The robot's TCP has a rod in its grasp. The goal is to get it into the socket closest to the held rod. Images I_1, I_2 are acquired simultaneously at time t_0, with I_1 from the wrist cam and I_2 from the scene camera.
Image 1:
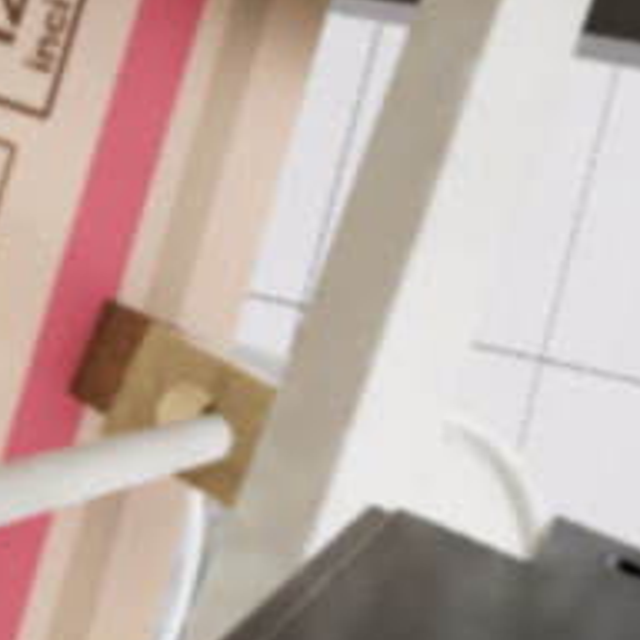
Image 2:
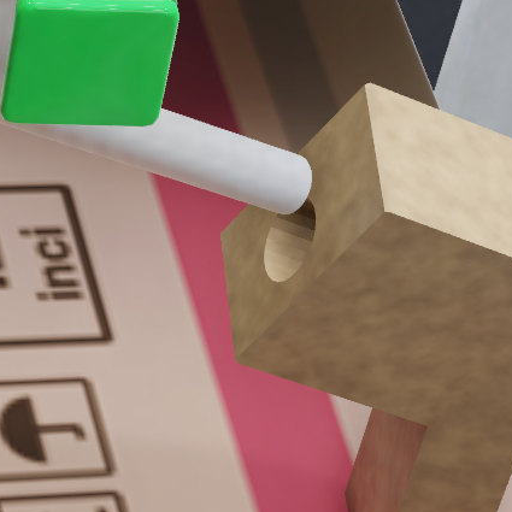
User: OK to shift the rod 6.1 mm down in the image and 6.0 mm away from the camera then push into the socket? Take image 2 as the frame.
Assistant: Not yet. Tilt the rod's rear end 13 deg away from the camera, pivoting on its leading end. Then make that move, and slide it straight in.
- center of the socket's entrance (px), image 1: (185, 417)
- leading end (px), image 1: (210, 436)
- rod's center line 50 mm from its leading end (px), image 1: (65, 476)
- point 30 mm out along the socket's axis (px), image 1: (97, 390)
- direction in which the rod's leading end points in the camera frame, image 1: [0.41, 0.15, 0.90]
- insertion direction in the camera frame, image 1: [0.45, 0.36, 0.82]
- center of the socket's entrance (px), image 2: (289, 238)
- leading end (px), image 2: (289, 184)
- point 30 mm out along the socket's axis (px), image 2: (77, 162)
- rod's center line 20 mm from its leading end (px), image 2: (165, 143)
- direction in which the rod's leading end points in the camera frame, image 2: [0.67, 0.22, 0.70]
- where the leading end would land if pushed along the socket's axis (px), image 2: (330, 199)
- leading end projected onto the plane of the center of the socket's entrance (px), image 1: (226, 441)

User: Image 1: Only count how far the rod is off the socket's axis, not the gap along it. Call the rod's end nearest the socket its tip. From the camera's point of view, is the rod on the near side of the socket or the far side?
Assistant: The near side.

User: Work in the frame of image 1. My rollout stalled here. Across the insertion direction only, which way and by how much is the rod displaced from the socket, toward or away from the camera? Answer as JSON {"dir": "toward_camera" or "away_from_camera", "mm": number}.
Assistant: {"dir": "toward_camera", "mm": 8.3}
